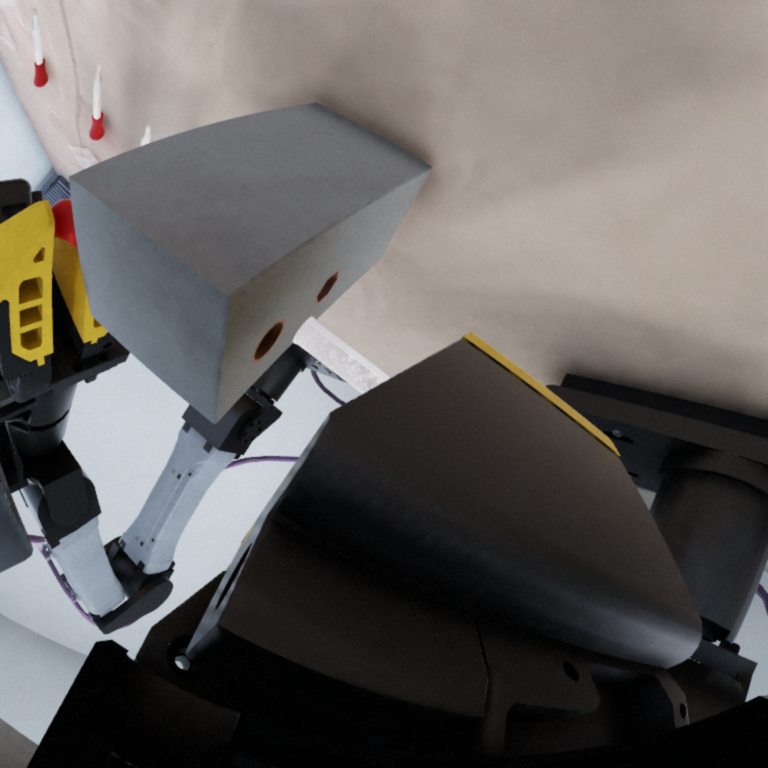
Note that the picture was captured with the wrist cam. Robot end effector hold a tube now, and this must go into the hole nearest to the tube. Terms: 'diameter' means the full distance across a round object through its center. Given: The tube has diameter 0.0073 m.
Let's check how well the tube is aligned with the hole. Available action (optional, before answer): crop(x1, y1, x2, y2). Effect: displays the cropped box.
crop(210, 200, 410, 400)
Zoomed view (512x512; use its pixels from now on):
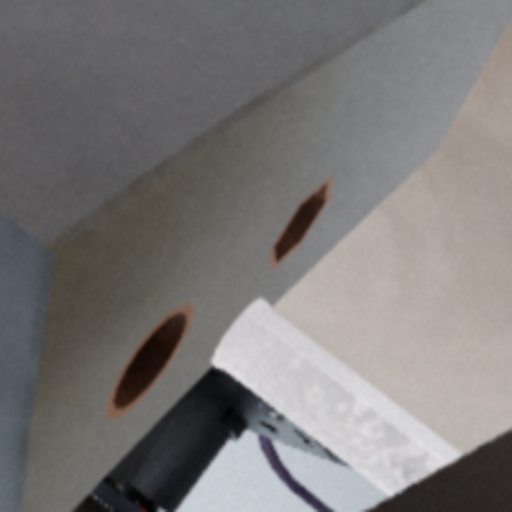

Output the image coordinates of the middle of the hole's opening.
[150, 361]

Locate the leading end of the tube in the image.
[237, 331]

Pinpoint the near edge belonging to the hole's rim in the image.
[136, 353]

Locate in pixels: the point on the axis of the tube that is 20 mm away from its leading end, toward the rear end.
[416, 468]

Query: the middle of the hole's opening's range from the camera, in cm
9.5 cm

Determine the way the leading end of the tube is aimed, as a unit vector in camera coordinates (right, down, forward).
[-0.79, -0.61, -0.07]

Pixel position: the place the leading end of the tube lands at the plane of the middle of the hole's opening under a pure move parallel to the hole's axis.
[184, 293]

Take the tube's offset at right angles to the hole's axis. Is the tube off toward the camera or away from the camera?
toward the camera

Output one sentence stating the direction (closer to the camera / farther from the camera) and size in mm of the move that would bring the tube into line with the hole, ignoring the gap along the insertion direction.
Move it 4.3 mm farther from the camera.

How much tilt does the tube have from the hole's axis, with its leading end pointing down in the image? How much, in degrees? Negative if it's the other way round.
-2

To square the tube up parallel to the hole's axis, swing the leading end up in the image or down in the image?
Down

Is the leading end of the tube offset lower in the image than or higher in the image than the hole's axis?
Higher

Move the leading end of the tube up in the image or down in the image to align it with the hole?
Down
